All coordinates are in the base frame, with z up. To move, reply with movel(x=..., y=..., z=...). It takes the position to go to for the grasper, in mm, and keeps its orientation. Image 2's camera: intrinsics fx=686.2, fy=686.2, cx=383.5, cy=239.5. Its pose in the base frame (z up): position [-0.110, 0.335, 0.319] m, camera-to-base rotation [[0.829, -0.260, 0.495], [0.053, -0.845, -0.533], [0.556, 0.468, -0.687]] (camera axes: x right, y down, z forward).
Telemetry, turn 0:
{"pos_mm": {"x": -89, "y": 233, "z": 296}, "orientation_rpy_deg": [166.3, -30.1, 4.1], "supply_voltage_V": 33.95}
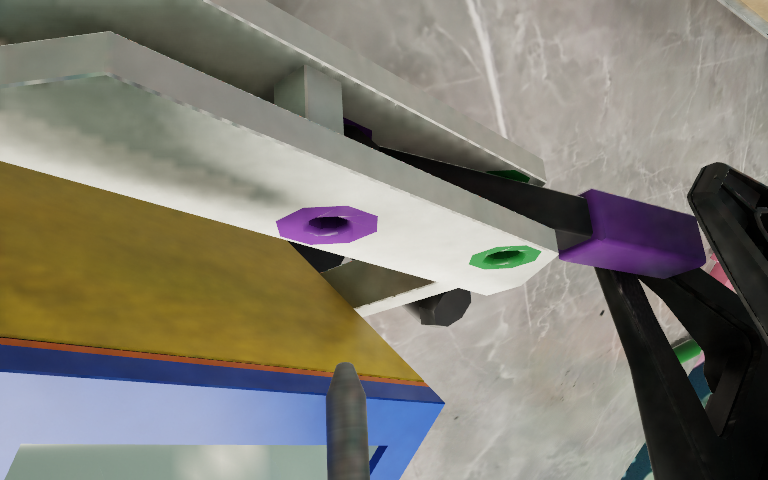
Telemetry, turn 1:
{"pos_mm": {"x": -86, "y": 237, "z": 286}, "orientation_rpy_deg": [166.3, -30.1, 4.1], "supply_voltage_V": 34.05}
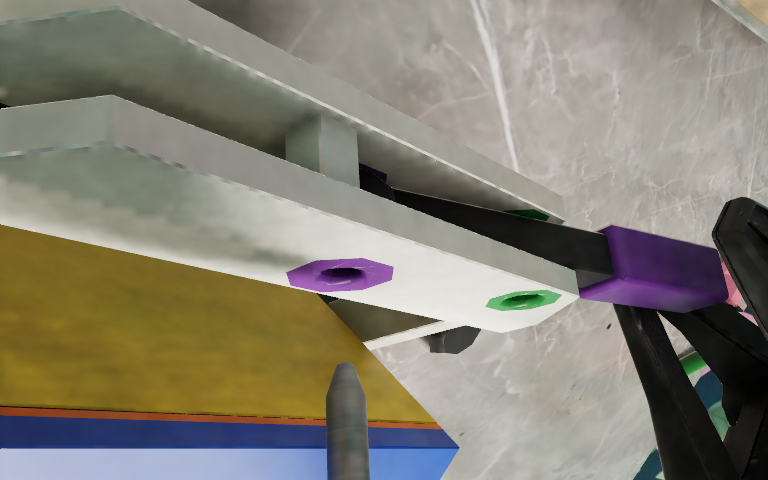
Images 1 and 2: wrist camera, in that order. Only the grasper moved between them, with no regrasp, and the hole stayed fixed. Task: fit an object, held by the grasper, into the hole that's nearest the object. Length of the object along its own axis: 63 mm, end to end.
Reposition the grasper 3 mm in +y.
movel(x=-86, y=240, z=286)
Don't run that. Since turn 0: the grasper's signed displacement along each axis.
{"x": 3, "y": 4, "z": -10}
